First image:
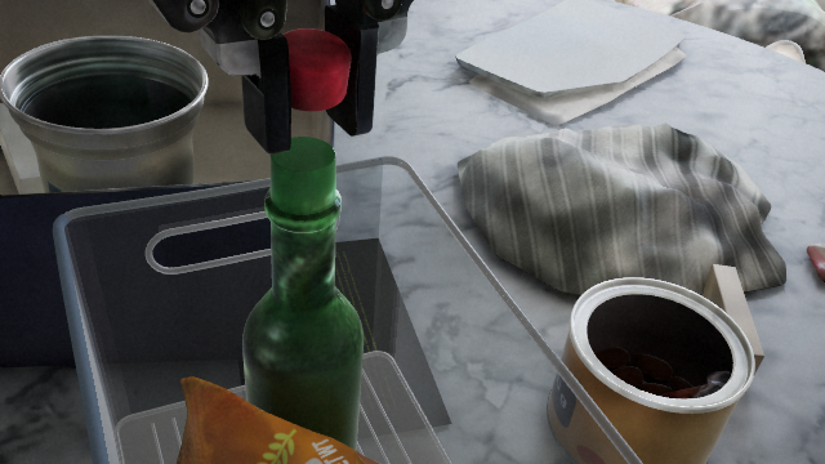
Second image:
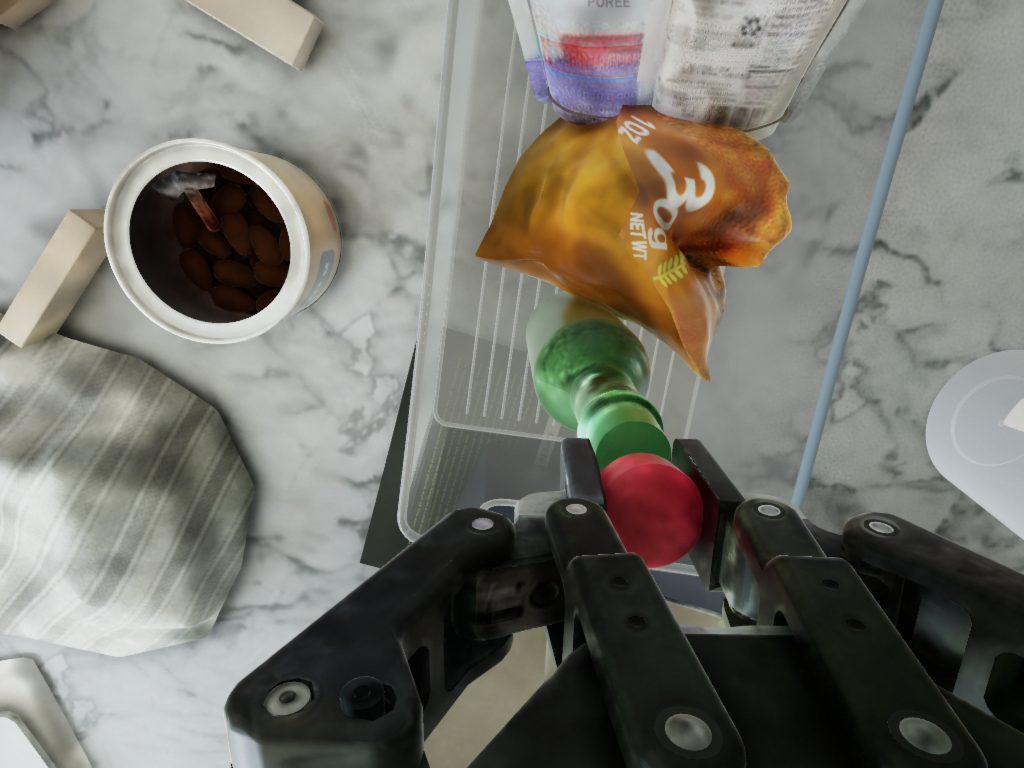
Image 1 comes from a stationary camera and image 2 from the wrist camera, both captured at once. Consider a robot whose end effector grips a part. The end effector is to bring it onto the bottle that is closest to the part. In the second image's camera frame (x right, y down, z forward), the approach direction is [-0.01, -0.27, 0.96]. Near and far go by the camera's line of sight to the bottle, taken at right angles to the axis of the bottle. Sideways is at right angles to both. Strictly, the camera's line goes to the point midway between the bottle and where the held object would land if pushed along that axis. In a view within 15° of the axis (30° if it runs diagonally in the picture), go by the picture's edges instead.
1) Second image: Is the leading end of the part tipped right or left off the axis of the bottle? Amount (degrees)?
5 degrees left
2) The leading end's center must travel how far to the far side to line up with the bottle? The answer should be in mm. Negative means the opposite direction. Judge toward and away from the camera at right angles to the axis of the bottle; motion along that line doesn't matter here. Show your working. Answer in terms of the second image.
The second image: leading end at [639, 501], bottle at [633, 457]
The first image: leading end at [308, 87], bottle at [303, 153]
Let g be the gap along the axis, d the offset away from the second image's camera, and s the offset to the right in the second image
s ≈ -3.5 mm
In the second image it looks 9.9 mm out along the axis: 0.42 g + 0.91 d + 0.02 s = 9.9
In the first image it looks 20.4 mm out along the axis: 0.84 g + 0.33 d - 0.43 s = 20.4
Solving: g = 22.2 mm, d = 0.7 mm
Answer: -0.7
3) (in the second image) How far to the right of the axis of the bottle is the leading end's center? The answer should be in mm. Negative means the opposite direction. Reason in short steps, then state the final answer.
Leading end at [639, 501], bottle at [633, 457]
Gap along the axis ≈ 22.2 mm
Pushed straight on, it lands at [622, 465]
Its miss has a component of 12.9 px left
Scale that way ≈ 3.66 px/mm
Offset = 12.9 / 3.66 = 3.5 mm
Answer: -3.5
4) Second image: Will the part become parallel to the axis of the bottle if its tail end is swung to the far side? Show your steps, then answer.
If it were straight, the part would be seen about 28° from end-on
It's seen about 20° from end-on
Its tail end leans 28 - 20 = 8° to the near side, so its leading end points to the far side
Answer: Yes
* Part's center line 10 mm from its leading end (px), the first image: [310, 60]
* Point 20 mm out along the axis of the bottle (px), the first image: [303, 98]
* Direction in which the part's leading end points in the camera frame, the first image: [-0.16, 0.67, 0.72]
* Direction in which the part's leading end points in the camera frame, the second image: [-0.03, -0.10, 0.99]
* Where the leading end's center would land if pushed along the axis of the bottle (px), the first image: [308, 147]
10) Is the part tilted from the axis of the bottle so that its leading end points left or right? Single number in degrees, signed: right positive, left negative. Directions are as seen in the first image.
-4
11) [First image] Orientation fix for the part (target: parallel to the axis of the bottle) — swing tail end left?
Yes
